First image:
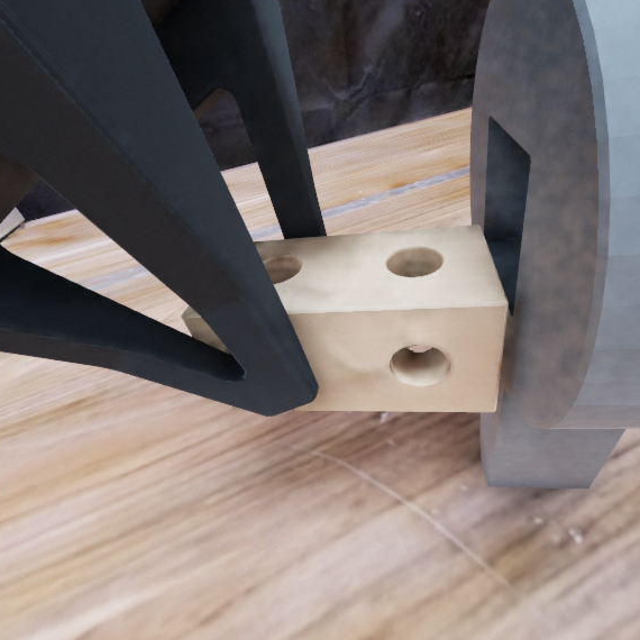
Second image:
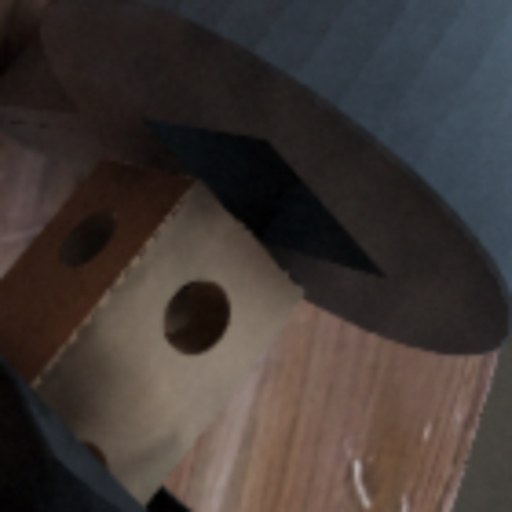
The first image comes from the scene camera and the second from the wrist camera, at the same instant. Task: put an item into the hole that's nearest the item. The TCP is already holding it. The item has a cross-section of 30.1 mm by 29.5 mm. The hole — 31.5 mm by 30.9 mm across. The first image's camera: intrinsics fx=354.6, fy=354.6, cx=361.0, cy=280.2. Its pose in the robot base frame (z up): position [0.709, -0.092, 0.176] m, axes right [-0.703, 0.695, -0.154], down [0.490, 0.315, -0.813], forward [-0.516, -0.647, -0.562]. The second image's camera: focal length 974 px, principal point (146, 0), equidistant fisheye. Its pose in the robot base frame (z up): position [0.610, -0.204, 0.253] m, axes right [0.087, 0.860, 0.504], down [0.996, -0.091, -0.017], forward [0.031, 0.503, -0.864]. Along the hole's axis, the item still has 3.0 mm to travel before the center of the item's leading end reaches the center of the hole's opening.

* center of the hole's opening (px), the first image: (500, 211)
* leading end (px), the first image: (488, 314)
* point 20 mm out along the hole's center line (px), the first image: (402, 221)
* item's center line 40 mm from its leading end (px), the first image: (314, 320)
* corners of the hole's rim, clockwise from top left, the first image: (489, 114), (531, 156), (512, 319), (483, 241)
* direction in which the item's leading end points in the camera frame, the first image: [0.98, -0.05, -0.17]
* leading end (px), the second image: (202, 222)
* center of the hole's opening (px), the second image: (259, 196)
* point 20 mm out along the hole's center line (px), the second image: (177, 306)
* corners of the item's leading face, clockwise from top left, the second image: (103, 154), (201, 176), (308, 293), (204, 258)
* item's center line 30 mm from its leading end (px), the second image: (89, 365)
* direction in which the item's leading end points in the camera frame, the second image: [0.61, -0.70, 0.38]
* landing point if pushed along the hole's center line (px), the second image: (213, 208)
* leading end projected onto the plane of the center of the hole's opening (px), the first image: (502, 313)
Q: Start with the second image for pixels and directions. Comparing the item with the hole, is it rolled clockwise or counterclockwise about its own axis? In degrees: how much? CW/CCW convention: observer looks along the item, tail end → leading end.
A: counterclockwise, 1°
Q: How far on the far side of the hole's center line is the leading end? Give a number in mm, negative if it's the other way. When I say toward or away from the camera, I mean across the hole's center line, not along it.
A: 21.6
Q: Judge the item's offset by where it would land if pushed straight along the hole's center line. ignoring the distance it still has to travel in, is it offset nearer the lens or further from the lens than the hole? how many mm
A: further from the lens, 21.6 mm
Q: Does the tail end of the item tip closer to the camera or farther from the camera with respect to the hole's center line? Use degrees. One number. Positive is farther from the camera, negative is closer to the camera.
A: -1
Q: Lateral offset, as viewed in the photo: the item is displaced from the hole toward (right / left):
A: Left
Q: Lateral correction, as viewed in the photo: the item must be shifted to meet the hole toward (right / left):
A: Right
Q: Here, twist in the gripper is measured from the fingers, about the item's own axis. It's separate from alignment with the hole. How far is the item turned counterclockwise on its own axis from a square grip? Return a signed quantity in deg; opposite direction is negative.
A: -1
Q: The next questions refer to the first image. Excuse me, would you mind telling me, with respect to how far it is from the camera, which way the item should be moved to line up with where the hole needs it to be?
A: Nearer the camera
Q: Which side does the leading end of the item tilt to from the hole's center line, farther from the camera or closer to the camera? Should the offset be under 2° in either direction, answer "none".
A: none
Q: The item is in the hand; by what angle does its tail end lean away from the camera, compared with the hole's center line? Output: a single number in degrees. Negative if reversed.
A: 0
